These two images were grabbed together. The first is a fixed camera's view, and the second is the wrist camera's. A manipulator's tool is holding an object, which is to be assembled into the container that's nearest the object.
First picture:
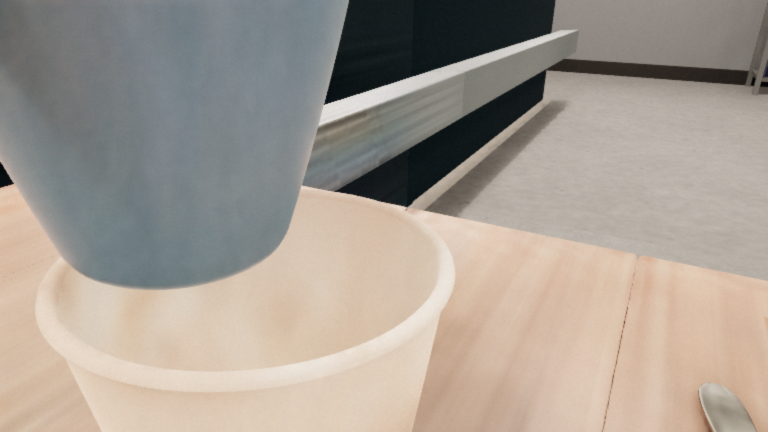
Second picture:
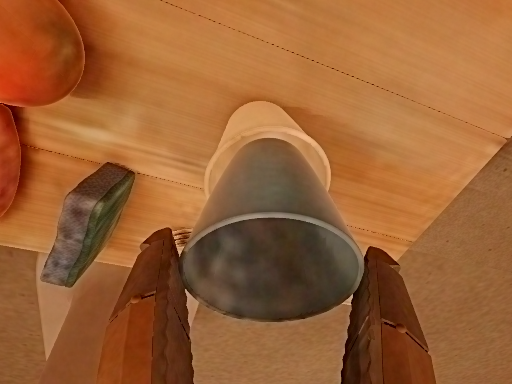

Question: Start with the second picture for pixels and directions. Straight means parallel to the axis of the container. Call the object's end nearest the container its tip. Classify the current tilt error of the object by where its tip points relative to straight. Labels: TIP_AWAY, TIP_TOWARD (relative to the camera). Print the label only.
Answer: TIP_TOWARD
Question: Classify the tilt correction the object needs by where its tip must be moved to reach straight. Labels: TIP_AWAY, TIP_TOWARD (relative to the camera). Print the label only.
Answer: TIP_AWAY
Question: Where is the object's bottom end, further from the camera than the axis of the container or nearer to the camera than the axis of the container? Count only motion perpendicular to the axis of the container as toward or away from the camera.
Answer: nearer
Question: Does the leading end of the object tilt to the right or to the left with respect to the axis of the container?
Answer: right
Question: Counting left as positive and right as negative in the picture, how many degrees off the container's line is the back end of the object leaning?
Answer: 6°
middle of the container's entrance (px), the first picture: (259, 252)
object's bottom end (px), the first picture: (181, 231)
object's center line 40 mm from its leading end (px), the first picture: (160, 54)
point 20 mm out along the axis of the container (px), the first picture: (252, 170)
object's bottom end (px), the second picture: (268, 168)
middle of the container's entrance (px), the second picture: (268, 187)
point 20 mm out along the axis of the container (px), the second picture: (271, 205)
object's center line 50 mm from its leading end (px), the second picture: (269, 225)
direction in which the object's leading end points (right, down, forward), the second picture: [0.02, -0.65, 0.76]
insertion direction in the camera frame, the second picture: [-0.07, -0.59, 0.81]
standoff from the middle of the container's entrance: 4.4 mm
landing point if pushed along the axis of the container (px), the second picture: (267, 165)
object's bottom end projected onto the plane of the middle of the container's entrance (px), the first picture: (183, 248)
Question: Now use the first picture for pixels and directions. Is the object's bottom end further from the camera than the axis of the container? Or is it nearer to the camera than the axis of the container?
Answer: further
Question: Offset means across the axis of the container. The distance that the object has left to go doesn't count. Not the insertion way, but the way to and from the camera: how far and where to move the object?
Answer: 7.1 mm closer to the camera
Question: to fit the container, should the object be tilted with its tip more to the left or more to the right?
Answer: right
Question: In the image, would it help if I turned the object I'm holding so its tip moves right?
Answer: Yes
